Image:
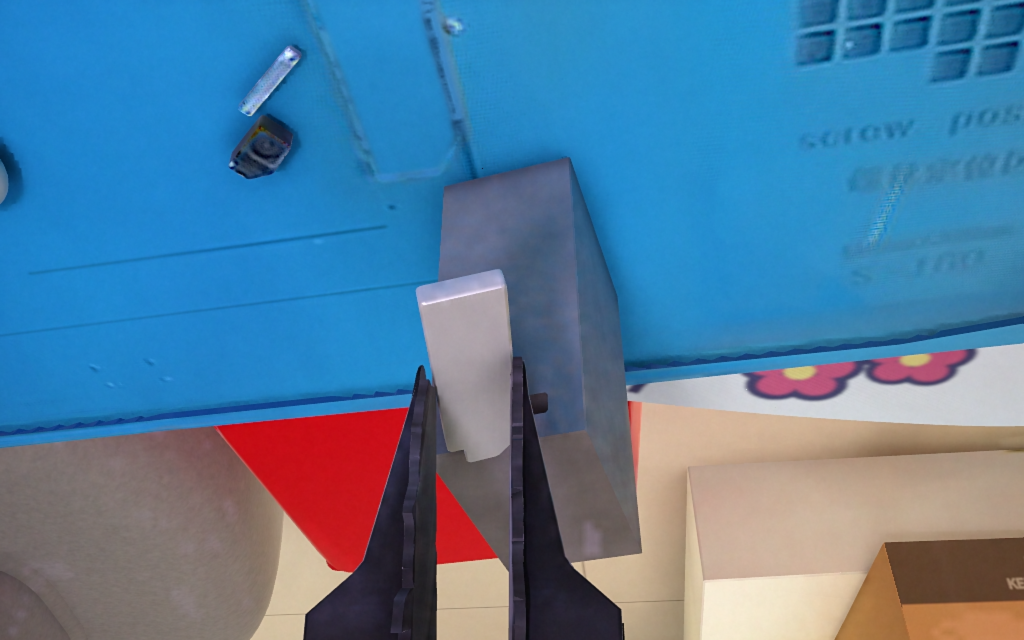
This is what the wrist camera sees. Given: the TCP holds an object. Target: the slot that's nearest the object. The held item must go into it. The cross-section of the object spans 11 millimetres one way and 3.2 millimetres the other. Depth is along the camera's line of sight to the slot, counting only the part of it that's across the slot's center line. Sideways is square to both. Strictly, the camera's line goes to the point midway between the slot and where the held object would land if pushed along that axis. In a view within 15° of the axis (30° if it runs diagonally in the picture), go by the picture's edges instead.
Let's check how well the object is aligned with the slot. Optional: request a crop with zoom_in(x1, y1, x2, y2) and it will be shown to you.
zoom_in(270, 280, 580, 590)
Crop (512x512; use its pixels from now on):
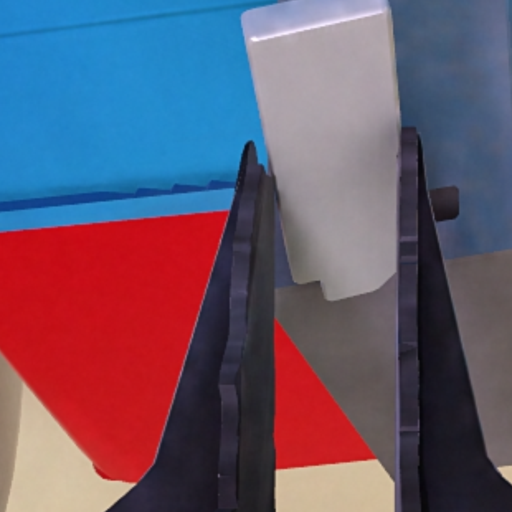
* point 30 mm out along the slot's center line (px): [295, 18]
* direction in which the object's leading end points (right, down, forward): [0.05, 0.64, 0.76]
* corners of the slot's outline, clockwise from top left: [344, 204], [458, 184], [459, 218], [343, 238]
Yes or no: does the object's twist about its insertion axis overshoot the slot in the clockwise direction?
No
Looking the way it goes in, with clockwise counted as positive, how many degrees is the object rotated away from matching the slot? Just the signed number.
-14.1
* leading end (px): [355, 282]
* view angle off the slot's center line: 37.7°
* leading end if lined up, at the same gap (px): [389, 189]
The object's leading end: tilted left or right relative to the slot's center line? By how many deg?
left, 12.9°
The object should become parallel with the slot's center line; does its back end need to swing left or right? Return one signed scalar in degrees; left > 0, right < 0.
+12.9
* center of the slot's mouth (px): [401, 211]
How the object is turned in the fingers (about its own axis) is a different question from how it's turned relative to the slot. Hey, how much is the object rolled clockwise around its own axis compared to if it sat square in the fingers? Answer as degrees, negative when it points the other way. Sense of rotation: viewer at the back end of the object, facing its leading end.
-14.5
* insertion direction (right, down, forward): [0.29, 0.61, 0.74]
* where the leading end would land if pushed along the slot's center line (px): [368, 303]
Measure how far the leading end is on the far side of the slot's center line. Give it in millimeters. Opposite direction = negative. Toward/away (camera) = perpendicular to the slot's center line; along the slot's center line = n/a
-7.5
